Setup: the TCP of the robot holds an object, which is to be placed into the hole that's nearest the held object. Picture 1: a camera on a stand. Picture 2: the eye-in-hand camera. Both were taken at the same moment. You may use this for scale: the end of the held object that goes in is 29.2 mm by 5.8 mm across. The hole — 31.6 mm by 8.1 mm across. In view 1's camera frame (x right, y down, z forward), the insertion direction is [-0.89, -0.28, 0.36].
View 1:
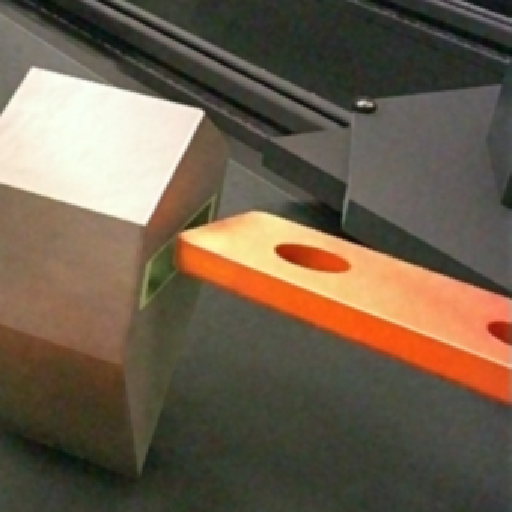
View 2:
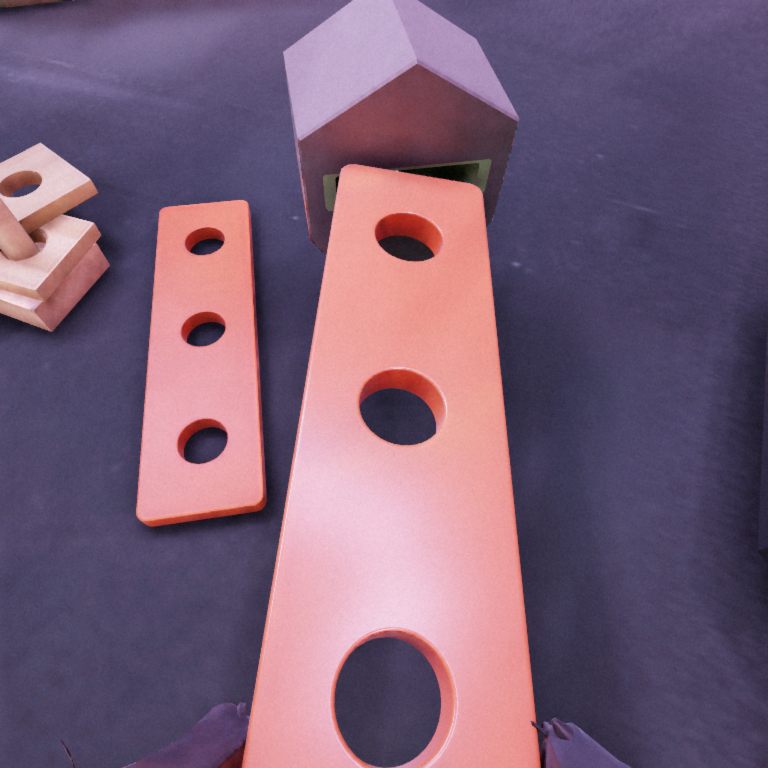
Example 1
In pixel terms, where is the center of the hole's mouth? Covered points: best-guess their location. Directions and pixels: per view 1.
[180, 248]

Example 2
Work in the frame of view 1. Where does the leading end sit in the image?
[212, 236]

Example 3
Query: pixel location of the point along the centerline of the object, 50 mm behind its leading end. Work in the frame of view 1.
[496, 343]

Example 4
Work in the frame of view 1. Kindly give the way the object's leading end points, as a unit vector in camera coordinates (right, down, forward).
[-0.76, -0.33, 0.56]

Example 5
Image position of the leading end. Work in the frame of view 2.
[410, 184]

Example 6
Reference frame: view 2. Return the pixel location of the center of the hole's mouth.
[407, 185]

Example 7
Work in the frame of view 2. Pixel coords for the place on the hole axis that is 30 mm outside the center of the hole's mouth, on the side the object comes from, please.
[440, 288]

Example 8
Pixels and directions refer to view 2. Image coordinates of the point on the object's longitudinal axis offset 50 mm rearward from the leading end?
[403, 389]

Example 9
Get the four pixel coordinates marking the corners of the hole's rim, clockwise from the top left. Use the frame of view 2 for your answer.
[335, 176], [480, 162], [473, 193], [337, 207]

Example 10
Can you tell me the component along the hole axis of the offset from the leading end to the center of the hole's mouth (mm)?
6 mm

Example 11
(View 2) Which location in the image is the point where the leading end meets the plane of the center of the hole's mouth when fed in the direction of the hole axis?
[404, 167]

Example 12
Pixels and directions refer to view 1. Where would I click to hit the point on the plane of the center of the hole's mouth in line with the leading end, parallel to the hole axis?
[182, 227]

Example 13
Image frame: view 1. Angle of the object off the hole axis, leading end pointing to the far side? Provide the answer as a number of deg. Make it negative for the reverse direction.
13

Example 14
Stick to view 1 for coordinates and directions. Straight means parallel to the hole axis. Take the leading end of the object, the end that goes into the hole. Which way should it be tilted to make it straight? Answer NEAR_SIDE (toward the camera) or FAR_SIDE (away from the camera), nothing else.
NEAR_SIDE

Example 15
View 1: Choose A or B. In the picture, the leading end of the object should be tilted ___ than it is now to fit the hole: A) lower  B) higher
A

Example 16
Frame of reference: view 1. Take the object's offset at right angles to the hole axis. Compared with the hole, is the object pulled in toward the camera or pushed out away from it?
Pulled in

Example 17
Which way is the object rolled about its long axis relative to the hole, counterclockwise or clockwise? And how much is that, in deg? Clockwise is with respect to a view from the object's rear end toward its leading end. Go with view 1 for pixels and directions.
clockwise, 7 degrees
